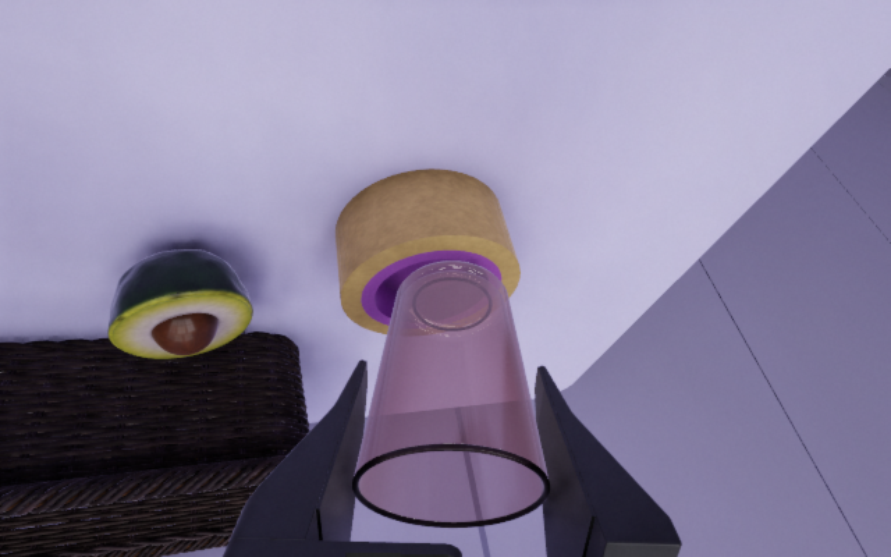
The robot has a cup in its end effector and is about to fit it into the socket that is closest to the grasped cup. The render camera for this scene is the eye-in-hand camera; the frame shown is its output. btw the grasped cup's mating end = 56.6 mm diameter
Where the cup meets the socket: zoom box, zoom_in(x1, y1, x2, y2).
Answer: zoom_in(210, 140, 600, 530)
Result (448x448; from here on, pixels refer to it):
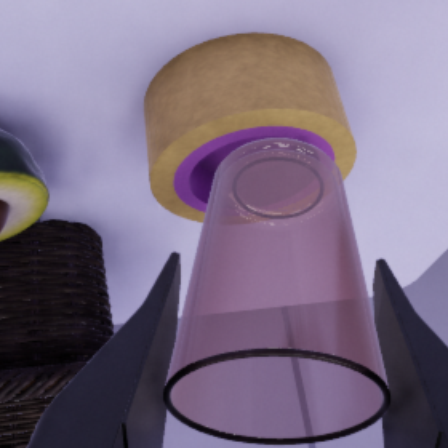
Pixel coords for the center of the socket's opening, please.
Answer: x=255, y=175
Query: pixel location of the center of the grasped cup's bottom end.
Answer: x=278, y=179
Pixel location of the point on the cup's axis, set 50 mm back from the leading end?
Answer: x=277, y=281
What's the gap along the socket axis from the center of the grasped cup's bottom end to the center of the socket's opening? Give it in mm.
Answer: 7 mm
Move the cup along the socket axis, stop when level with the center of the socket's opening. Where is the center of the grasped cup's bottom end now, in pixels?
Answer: x=275, y=164
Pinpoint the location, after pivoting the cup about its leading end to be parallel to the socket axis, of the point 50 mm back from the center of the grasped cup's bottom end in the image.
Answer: x=303, y=291
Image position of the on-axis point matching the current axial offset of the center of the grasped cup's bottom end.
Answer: x=258, y=190
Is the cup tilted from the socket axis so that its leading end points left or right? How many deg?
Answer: Right, 10°
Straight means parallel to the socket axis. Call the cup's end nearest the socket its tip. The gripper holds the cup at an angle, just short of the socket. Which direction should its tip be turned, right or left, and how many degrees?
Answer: Left, 10 degrees
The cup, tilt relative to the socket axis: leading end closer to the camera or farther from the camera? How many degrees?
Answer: Farther, 13°
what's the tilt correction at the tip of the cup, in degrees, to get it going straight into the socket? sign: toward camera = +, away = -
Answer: +13°
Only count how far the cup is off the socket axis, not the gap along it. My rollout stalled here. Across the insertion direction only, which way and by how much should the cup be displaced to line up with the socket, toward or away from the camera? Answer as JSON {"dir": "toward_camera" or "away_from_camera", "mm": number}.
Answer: {"dir": "away_from_camera", "mm": 6}
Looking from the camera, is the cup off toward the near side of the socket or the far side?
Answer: Near side
